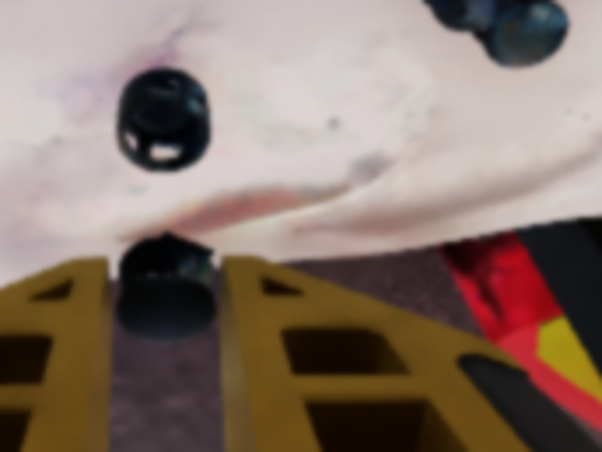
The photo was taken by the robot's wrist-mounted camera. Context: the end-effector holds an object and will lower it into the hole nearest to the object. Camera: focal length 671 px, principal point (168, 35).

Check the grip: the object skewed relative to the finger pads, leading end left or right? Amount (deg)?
Left, 0.1°
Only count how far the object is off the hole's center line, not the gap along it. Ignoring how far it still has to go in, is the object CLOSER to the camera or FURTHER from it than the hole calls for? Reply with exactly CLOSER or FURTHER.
FURTHER
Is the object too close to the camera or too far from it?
Too far
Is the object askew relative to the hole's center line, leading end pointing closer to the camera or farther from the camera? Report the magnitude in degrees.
Closer, 0.8°
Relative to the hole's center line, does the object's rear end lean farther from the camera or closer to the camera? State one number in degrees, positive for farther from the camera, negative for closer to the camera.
0.8
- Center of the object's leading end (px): (165, 267)
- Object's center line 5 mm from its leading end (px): (166, 298)
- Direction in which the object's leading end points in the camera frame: [-0.01, -0.53, 0.85]
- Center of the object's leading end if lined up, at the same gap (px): (164, 258)
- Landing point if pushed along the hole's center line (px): (164, 147)
